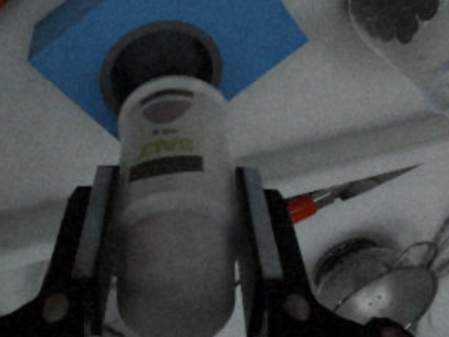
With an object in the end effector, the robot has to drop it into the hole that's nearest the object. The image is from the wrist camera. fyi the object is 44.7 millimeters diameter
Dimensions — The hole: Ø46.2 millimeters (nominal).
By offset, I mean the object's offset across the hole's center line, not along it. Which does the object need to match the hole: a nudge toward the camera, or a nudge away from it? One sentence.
It needs a nudge toward the camera.
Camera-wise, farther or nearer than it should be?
Farther
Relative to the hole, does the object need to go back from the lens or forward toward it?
Forward toward the lens, 4.1 mm.
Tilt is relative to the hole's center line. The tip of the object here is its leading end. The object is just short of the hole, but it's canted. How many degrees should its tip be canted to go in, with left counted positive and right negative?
+11°
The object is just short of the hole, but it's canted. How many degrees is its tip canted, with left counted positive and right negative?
-11°
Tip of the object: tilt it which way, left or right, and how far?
11° to the left
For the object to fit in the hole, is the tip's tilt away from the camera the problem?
Yes
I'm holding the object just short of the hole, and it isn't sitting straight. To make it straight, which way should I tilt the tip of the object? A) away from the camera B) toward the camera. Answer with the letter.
B
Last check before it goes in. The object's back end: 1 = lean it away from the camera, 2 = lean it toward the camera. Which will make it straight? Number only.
1
